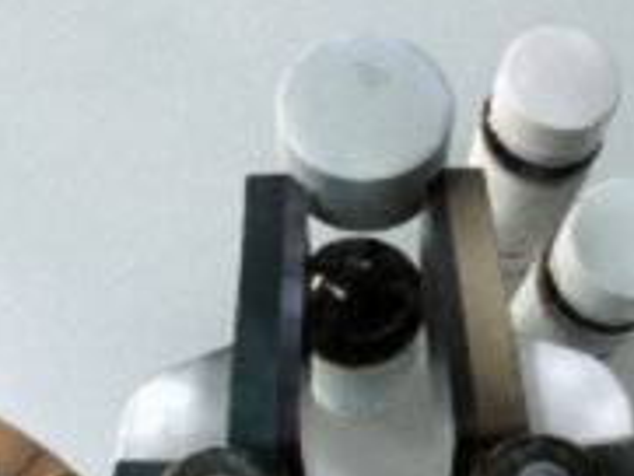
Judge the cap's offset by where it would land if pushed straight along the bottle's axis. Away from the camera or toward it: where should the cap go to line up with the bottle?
Toward it
